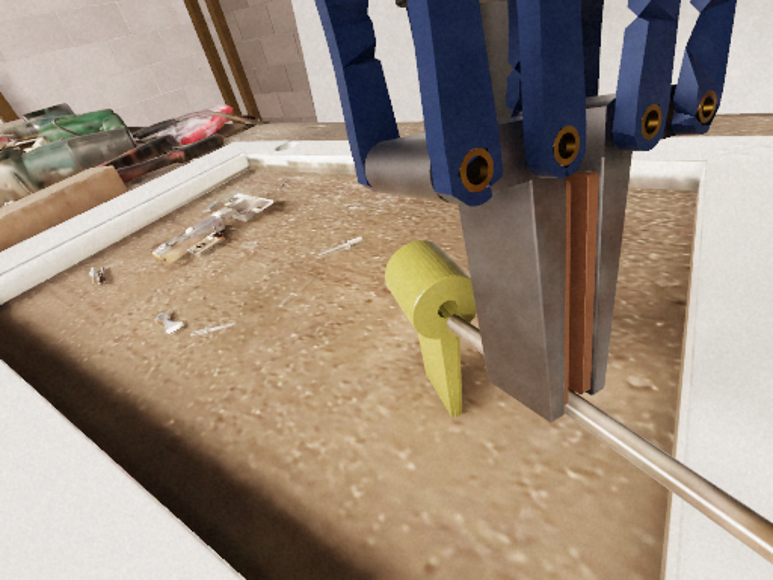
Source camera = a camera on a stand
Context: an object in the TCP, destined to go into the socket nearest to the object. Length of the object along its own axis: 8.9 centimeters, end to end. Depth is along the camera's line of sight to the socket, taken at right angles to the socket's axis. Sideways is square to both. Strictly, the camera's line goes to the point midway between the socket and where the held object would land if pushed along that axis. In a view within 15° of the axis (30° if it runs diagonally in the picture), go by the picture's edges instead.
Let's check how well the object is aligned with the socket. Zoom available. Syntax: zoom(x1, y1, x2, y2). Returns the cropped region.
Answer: zoom(360, 240, 520, 400)
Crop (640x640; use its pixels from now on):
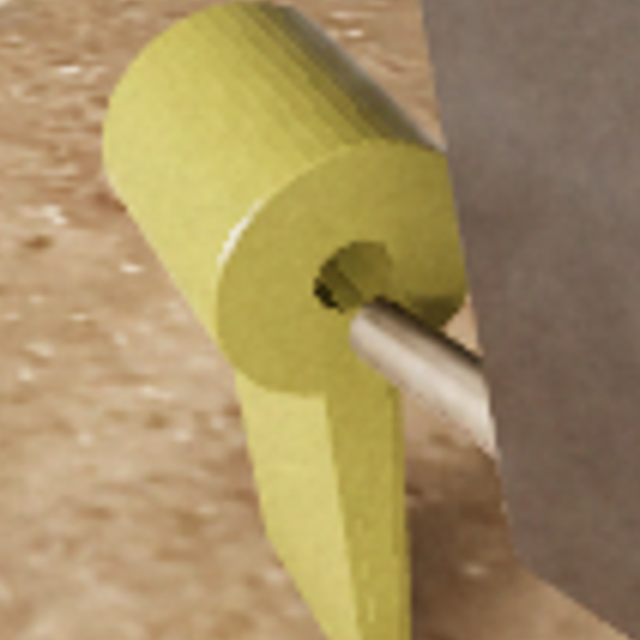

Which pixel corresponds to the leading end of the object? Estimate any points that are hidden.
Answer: (372, 326)

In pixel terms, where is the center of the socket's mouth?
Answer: (353, 276)

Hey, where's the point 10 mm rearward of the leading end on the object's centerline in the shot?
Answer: (450, 379)

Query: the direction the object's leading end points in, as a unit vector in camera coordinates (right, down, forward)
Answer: [-0.49, -0.37, 0.79]

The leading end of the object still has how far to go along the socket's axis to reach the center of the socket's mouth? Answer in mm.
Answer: 1.3 mm

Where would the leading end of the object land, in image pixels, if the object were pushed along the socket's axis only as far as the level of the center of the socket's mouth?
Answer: (365, 317)

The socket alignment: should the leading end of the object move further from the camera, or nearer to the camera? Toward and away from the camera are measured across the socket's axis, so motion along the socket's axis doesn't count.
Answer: nearer

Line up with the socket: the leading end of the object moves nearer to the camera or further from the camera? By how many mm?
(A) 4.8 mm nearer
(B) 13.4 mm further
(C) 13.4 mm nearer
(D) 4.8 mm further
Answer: A
